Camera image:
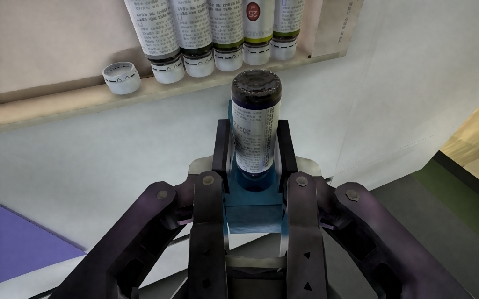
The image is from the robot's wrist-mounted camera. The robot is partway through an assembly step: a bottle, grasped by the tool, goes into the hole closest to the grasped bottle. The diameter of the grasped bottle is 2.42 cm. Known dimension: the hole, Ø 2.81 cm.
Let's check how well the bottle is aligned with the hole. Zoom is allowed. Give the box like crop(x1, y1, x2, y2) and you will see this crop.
crop(180, 60, 350, 230)
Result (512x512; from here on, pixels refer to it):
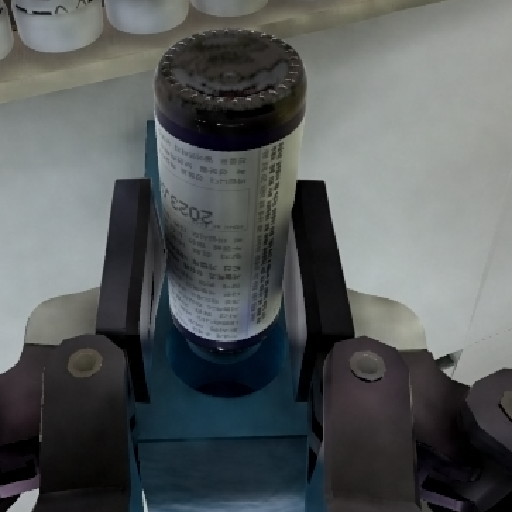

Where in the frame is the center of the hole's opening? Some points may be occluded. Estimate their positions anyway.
(225, 345)

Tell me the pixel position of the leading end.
(224, 330)

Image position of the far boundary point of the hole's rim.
(226, 298)

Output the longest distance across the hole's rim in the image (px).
120

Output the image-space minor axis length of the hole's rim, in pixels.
98

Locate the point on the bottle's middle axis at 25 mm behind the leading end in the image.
(225, 260)

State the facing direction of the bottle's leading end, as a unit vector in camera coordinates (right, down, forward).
[0.04, 0.65, 0.76]

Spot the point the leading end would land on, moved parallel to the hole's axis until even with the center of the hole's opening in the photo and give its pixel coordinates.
(224, 338)

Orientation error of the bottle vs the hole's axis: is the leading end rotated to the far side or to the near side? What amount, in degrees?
1° to the far side

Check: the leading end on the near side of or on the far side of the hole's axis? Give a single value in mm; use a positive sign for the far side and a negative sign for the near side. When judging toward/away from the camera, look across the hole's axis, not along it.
+1.9

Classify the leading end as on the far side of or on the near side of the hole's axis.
far side
